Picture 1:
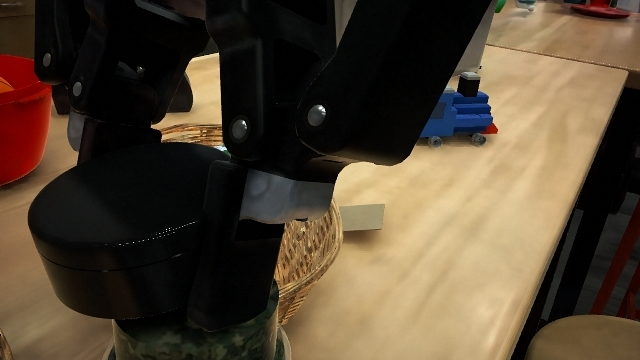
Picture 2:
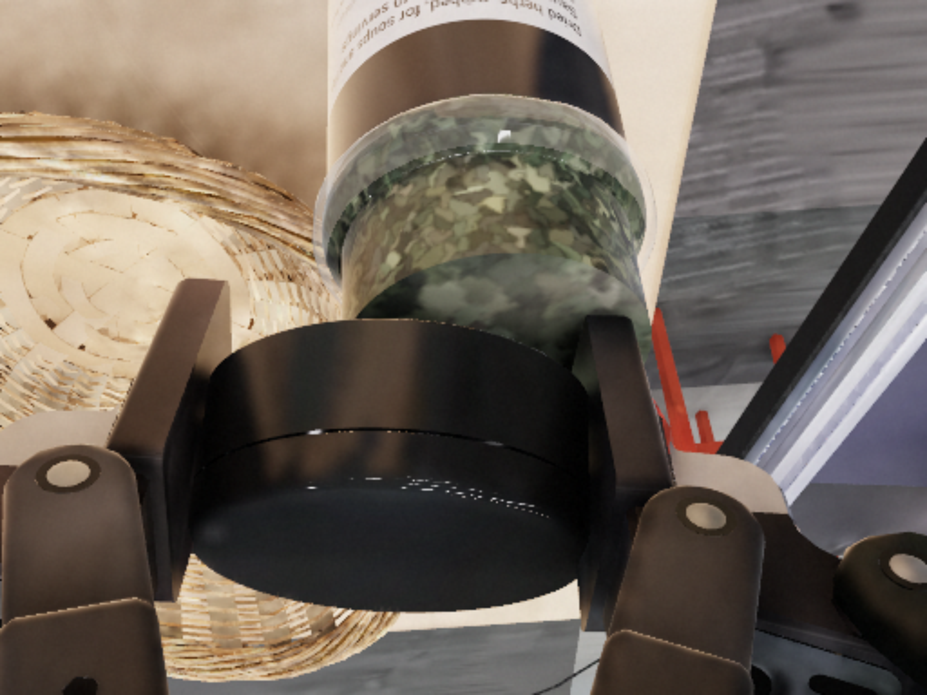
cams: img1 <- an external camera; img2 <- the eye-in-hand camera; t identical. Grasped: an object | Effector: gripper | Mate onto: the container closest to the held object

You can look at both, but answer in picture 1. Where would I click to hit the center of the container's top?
(197, 292)
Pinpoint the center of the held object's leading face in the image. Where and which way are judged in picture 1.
(155, 250)
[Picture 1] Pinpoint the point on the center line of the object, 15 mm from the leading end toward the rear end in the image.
(142, 201)
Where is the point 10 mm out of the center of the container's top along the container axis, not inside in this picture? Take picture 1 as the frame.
(196, 259)
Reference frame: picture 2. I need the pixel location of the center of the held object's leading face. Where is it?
(399, 413)
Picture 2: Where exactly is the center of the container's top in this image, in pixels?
(497, 356)
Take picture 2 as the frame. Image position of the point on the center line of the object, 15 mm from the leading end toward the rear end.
(393, 523)
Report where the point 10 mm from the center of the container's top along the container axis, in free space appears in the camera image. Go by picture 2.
(504, 418)
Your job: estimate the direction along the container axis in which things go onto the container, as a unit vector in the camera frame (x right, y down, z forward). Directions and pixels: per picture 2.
[-0.07, -0.80, 0.60]
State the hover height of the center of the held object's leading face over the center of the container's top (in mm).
8 mm
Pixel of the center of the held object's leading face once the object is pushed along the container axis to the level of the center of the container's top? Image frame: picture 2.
(397, 366)
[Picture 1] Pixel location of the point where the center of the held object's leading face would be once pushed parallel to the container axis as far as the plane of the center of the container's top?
(157, 275)
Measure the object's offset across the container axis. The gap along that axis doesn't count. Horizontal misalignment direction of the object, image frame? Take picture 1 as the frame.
left
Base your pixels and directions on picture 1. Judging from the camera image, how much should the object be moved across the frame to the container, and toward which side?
10 mm toward the right
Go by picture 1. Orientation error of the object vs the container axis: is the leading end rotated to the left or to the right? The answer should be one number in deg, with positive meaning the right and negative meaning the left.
9
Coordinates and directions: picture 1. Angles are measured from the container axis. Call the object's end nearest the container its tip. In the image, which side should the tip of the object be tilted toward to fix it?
Left
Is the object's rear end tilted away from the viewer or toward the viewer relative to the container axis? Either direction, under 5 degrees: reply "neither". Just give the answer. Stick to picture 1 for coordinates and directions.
neither
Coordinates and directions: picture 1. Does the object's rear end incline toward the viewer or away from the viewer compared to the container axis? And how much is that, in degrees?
Toward, 2 degrees
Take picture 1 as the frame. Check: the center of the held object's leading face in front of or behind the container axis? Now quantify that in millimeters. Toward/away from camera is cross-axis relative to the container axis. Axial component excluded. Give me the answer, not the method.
Behind, 9 mm
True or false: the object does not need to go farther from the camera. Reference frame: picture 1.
True
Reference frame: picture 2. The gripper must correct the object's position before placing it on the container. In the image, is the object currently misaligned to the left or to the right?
To the left
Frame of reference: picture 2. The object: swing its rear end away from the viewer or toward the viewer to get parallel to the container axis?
Toward
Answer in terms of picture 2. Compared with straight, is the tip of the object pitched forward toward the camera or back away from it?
The tip is pitched forward toward the camera.
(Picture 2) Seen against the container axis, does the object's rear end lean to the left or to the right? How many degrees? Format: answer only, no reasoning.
Left, 5 degrees
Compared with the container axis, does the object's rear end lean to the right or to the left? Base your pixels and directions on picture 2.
Left
